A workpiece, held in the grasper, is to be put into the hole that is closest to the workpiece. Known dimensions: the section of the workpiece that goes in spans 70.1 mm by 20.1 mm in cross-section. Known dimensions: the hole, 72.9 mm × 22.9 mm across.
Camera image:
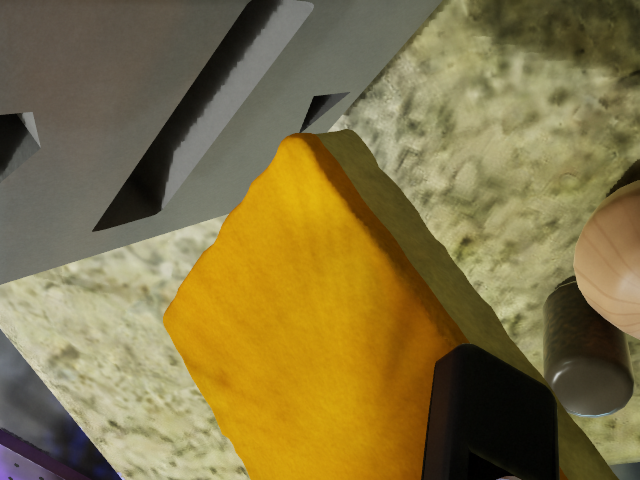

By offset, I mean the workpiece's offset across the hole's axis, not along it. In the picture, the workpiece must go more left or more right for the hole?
More right
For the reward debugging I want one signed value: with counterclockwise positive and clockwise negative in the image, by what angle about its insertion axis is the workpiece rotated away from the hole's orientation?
5°
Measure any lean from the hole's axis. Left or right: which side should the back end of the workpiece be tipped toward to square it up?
Right
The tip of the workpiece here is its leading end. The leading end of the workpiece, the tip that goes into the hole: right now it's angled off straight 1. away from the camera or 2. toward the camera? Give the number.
1
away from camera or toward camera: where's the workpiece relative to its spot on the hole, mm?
away from camera, 9 mm
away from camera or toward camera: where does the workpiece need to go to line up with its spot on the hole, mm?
toward camera, 9 mm
